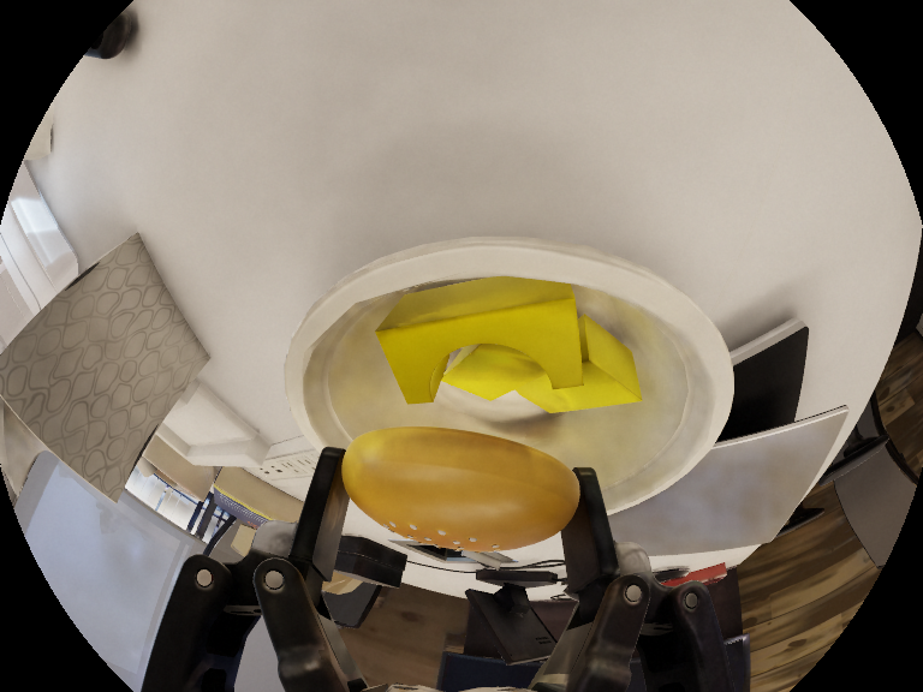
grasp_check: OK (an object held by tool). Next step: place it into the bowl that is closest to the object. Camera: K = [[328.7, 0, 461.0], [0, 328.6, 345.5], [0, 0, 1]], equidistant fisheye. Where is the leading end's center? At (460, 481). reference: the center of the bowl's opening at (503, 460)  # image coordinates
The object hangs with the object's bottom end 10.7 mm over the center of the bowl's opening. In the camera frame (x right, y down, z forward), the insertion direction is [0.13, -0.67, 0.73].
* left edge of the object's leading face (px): (353, 461)
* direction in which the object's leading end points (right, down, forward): [0.16, -0.72, 0.68]
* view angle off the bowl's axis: 62°
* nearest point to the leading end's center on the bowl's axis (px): (501, 489)
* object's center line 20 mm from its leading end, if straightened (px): (451, 541)
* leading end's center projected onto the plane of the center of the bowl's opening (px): (464, 452)
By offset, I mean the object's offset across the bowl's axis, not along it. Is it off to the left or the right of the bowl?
left
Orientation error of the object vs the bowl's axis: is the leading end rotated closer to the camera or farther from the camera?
closer
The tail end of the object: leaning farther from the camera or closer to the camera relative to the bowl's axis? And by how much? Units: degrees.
farther, 4°
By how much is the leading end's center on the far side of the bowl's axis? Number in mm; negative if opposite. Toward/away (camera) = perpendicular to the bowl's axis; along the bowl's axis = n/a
-2.9
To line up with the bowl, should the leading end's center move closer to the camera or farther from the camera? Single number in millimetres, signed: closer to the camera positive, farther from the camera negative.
-2.9
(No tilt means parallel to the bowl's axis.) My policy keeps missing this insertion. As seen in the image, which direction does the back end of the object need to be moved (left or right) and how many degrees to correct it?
Right, 2 degrees
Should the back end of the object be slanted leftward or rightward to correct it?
It should be slanted rightward.
